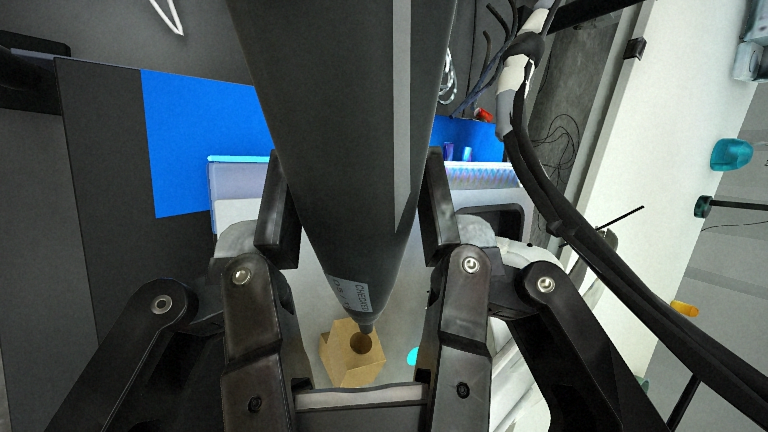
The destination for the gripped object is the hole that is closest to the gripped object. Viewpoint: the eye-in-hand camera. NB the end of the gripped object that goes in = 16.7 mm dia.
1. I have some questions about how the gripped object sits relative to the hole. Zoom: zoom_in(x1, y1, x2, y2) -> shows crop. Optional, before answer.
zoom_in(290, 260, 420, 390)
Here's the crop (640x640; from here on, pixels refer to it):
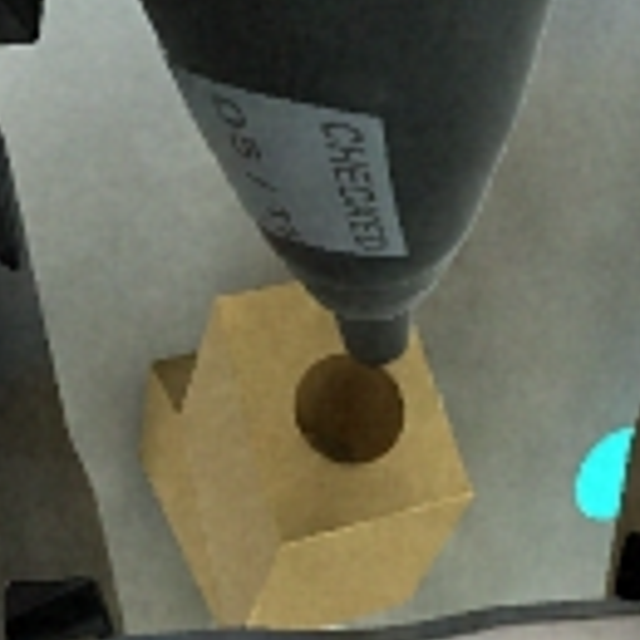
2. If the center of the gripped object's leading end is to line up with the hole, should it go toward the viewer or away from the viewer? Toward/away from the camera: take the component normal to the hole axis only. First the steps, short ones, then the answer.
Leading end at (376, 332), hole at (349, 407)
Gap along the axis ≈ 28.7 mm
Pushed straight in, it lands at (334, 425)
Its miss has a component of 23.2 px toward the viewer
Scale that way ≈ 6.03 px/mm
Offset = 23.2 / 6.03 = 3.8 mm
Final answer: Away
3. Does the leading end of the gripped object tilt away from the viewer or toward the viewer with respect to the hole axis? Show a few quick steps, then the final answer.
Leading end at (376, 332)
50 mm back along its center line: (367, 172)
If it were straight, that would be at (468, 125)
The difference has a component of 75.1 px toward the viewer
At about 6.6 px/mm, that's 75.1 / 6.6 = 11.4 mm
Its back end leans asin(11.4 / 50) = 13° that way, so its leading end points away from the viewer
Final answer: Away
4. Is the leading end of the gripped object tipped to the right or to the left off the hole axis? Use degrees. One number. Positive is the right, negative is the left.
10
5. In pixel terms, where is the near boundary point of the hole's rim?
(327, 458)
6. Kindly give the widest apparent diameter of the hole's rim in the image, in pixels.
115
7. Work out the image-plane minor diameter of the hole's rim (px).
107
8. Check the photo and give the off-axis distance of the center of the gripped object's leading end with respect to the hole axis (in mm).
4.0
